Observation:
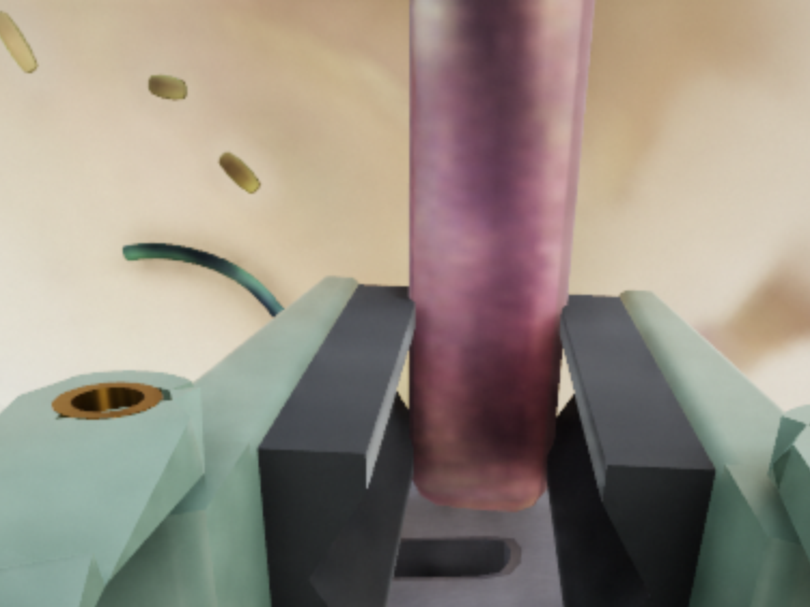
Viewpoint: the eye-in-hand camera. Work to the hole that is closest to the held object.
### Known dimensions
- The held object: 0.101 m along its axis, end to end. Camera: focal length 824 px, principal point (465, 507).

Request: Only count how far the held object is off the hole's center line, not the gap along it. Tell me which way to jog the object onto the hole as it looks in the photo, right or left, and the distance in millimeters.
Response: Left, 6 millimeters
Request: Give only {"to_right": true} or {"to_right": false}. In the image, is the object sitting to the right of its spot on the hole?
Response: {"to_right": true}
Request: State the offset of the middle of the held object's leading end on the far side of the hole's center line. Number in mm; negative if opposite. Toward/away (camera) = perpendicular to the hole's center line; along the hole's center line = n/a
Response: 0
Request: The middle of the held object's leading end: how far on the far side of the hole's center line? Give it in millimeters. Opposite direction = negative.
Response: 0
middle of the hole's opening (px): (440, 557)
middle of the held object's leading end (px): (482, 503)
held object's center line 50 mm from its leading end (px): (499, 79)
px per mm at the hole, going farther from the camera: 3.9
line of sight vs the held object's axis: 63 deg
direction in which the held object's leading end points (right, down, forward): [-0.03, 0.88, 0.47]
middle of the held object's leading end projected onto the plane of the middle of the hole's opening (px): (484, 555)
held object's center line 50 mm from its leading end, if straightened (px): (466, 79)
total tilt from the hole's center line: 4 deg
